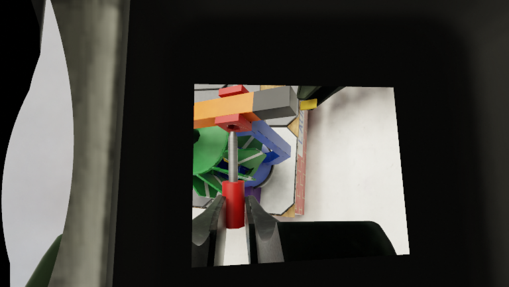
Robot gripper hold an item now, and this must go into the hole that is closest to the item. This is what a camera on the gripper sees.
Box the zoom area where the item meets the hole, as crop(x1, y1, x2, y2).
crop(190, 90, 290, 190)
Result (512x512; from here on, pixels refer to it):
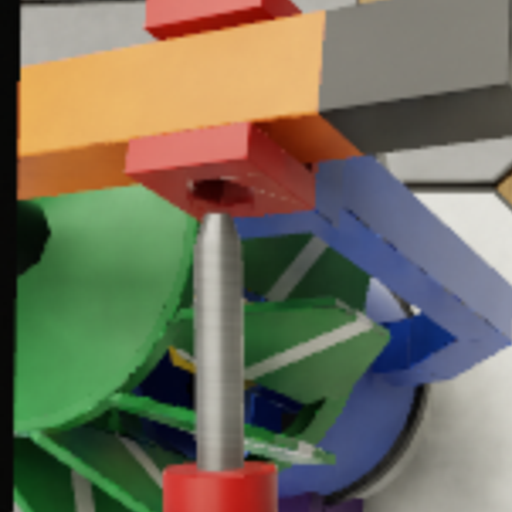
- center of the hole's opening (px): (220, 192)
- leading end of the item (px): (217, 213)
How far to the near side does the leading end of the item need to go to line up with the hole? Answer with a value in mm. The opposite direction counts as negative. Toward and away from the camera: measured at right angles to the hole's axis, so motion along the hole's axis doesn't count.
-2.8
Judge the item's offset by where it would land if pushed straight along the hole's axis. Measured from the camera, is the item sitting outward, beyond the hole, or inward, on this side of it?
Inward
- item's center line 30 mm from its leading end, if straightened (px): (192, 449)
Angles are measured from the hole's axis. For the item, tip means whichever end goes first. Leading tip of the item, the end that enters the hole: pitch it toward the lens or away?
Away
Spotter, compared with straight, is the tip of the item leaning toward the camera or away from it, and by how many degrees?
Toward the camera, 15°
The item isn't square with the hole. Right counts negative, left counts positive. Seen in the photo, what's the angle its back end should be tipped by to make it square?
7°
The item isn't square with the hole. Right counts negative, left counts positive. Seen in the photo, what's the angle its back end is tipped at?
-7°
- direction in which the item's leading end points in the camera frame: [-0.01, -1.00, 0.03]
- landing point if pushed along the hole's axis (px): (220, 184)
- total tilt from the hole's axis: 17°
